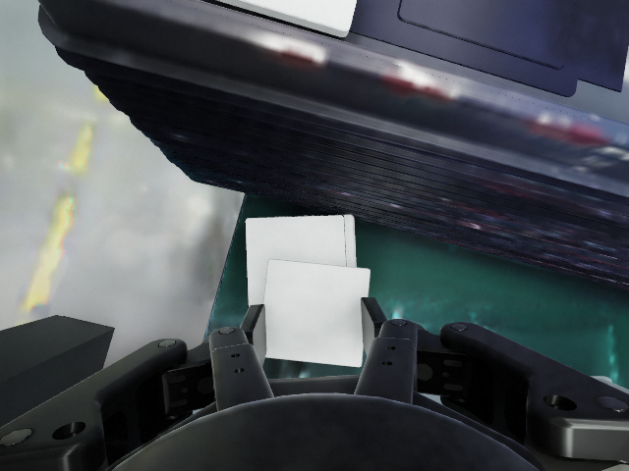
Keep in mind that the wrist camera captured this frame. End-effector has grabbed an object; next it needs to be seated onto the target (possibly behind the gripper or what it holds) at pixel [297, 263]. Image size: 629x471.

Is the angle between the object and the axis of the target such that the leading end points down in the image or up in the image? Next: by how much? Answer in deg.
Hard to tell from this view: somewhere between 25 degrees up and 5 degrees down. I'd look again from closer, or from another side.
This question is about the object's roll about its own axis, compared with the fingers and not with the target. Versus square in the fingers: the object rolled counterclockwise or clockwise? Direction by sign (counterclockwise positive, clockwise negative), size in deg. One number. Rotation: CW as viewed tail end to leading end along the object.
-9
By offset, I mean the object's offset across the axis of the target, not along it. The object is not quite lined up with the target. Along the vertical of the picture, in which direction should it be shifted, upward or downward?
Upward
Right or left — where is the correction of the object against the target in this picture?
Left
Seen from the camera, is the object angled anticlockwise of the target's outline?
No
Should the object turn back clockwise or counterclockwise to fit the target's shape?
counterclockwise
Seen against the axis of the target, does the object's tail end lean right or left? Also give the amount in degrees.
Hard to tell from this view: probably between 23 degrees left and 7 degrees right. I'd look again from closer, or from another side.
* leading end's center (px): (314, 311)
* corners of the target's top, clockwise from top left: (244, 217), (344, 214), (349, 308), (247, 314)
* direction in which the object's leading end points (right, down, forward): [0.00, 0.05, 1.00]
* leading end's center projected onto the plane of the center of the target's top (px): (313, 310)
